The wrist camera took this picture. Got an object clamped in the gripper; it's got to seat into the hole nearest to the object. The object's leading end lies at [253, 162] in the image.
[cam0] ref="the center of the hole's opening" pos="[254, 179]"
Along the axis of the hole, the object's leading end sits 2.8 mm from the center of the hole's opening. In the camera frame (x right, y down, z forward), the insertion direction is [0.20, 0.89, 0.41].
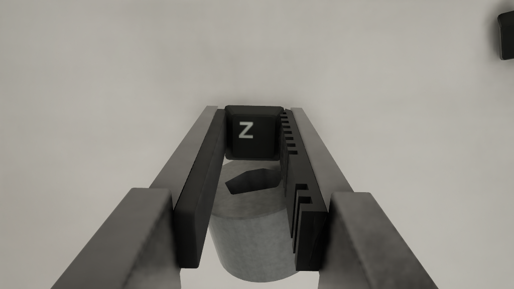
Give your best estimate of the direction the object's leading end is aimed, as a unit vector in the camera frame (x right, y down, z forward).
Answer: [-0.02, 0.92, 0.39]
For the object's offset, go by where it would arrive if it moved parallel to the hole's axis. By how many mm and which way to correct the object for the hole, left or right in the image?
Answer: 0.9 mm left
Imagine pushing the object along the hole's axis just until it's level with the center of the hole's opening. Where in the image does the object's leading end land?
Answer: [254, 169]
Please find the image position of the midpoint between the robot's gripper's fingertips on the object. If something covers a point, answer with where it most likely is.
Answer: [253, 126]
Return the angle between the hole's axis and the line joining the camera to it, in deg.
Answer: 59°
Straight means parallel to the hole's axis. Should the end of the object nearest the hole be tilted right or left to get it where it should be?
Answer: right
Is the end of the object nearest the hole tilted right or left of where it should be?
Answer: left
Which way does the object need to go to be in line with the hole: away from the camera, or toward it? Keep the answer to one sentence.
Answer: It needs to go toward the camera.
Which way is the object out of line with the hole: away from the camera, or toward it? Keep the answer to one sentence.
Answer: It is out of line away from the camera.
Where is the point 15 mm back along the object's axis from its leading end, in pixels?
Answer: [254, 118]
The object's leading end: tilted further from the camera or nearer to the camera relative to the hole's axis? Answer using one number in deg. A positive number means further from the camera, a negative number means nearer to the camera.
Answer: -1
